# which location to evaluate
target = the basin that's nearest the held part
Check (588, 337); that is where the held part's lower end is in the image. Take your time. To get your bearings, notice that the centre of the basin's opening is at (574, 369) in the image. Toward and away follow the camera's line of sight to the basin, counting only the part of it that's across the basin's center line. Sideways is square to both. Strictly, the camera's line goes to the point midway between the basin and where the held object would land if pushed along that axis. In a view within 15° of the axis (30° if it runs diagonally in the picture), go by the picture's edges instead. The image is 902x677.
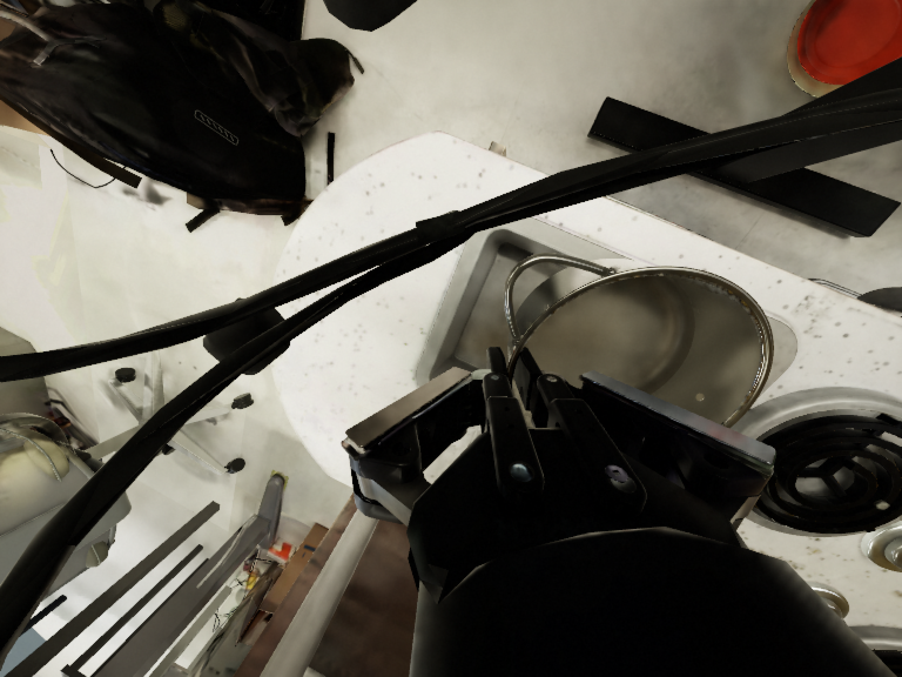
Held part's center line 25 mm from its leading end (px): (600, 354)
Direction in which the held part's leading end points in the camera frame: [0.12, -0.46, 0.88]
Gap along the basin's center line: 21.8 mm
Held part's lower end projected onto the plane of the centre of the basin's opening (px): (581, 329)
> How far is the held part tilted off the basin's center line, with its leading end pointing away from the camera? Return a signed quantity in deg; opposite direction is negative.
-10
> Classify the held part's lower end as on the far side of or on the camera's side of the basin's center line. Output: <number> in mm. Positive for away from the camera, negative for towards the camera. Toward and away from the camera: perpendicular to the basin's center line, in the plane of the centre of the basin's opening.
-29.0
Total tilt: 10 deg
